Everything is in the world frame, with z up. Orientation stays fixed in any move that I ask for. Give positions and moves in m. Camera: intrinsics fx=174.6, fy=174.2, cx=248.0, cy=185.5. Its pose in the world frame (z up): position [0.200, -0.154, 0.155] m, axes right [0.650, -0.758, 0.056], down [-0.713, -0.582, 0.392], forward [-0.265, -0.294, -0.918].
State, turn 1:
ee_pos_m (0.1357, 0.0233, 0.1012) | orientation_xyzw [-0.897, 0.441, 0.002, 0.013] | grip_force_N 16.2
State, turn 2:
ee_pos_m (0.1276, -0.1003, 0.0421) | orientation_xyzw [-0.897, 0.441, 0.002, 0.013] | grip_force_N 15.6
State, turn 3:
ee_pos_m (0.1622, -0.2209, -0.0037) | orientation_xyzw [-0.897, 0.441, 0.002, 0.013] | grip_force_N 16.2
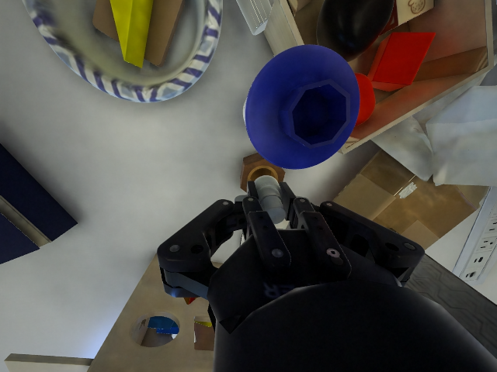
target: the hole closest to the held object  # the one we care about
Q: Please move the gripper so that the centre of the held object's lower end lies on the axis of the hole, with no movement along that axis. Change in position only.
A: (-0.0002, -0.0005, 0.0000)
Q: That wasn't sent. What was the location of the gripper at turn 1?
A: (0.1357, 0.0233, 0.1012)
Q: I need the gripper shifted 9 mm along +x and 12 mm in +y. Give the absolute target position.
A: (0.1712, -0.2089, -0.0037)
